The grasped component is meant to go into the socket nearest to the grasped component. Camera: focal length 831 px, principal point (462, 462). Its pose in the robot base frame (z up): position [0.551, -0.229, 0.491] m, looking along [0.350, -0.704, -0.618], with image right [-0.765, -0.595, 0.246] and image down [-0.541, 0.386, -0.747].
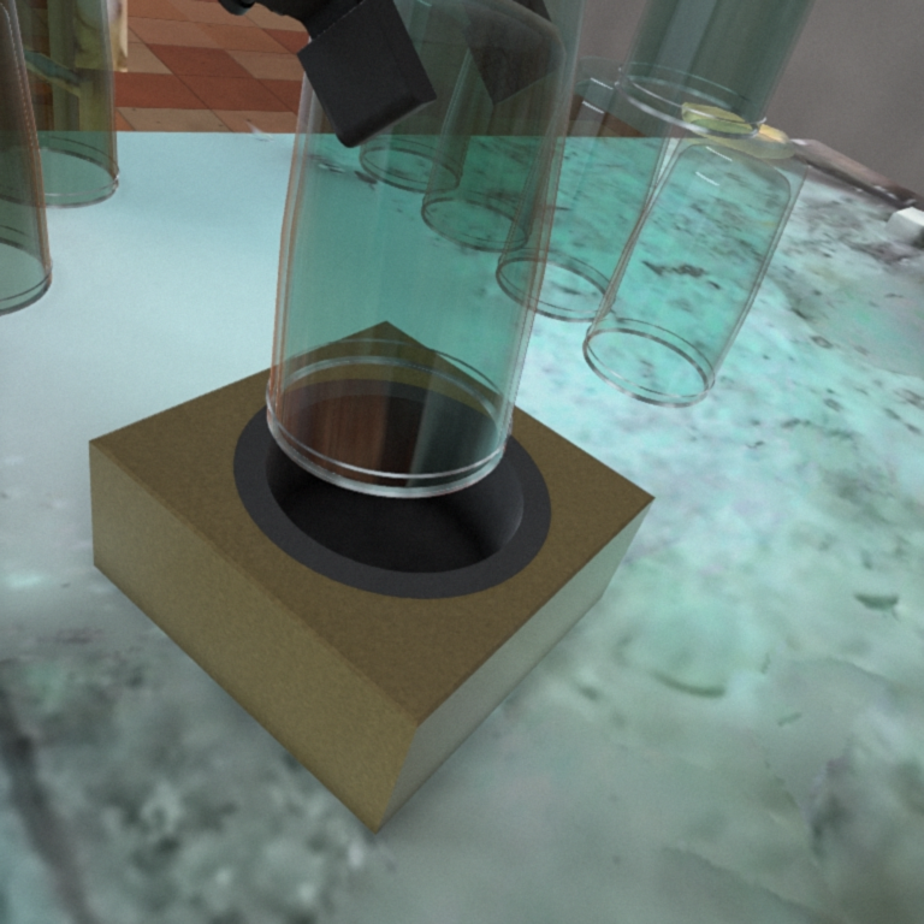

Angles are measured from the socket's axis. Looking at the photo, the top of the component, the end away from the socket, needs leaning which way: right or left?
right
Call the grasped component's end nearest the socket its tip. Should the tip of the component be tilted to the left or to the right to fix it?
The tip should be tilted to the left.
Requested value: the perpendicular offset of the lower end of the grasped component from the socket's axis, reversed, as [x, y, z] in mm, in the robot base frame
[-9.1, 3.2, 0.0]
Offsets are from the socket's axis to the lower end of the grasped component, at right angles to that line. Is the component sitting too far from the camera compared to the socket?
Yes
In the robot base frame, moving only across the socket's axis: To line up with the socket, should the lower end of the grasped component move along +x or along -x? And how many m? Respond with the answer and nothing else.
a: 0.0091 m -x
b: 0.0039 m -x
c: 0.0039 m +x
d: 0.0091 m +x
a
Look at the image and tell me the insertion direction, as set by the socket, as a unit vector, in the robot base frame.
[0.00, 0.00, -1.00]
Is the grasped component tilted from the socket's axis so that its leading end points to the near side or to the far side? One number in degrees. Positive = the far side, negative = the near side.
-3
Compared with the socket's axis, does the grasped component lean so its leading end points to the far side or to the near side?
Near side
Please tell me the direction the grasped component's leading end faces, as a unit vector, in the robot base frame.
[-0.09, 0.00, -1.00]
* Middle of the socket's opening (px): (398, 474)
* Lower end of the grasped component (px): (389, 422)
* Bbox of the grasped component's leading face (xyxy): [267, 360, 504, 498]
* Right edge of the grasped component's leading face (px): (505, 444)
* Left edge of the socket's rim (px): (270, 441)
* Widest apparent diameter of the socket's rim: 262 px
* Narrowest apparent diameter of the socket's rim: 170 px
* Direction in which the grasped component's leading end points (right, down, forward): [-0.18, 0.79, 0.58]
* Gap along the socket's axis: 0.0106 m
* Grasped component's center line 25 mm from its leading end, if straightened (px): (408, 345)
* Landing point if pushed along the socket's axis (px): (381, 451)
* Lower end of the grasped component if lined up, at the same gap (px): (406, 444)
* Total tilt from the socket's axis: 5°
